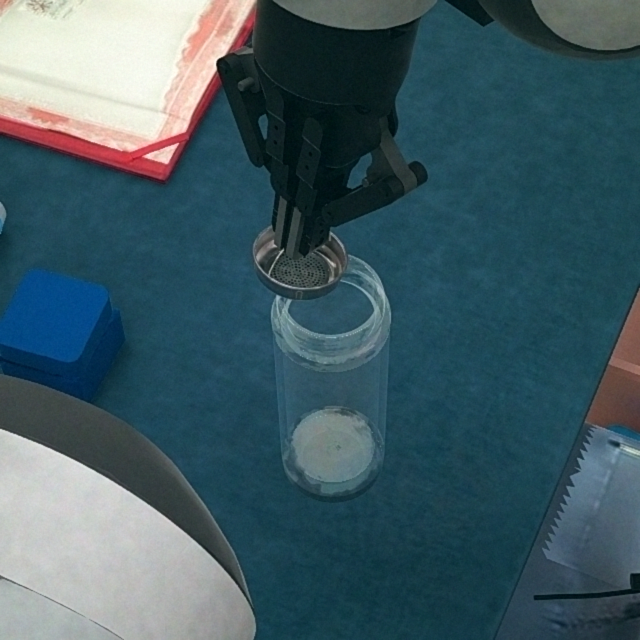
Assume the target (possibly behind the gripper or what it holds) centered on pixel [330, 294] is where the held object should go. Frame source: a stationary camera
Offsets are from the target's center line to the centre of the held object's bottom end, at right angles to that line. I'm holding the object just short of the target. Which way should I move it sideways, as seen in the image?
Right.
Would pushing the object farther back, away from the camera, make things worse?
Yes
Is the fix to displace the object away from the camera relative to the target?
No
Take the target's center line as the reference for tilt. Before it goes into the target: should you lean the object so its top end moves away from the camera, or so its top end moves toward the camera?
toward
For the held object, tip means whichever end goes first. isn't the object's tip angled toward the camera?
yes
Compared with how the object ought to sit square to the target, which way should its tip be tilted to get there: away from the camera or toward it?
Away from the camera
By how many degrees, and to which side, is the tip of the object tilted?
8° to the left
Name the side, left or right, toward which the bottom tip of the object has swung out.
left
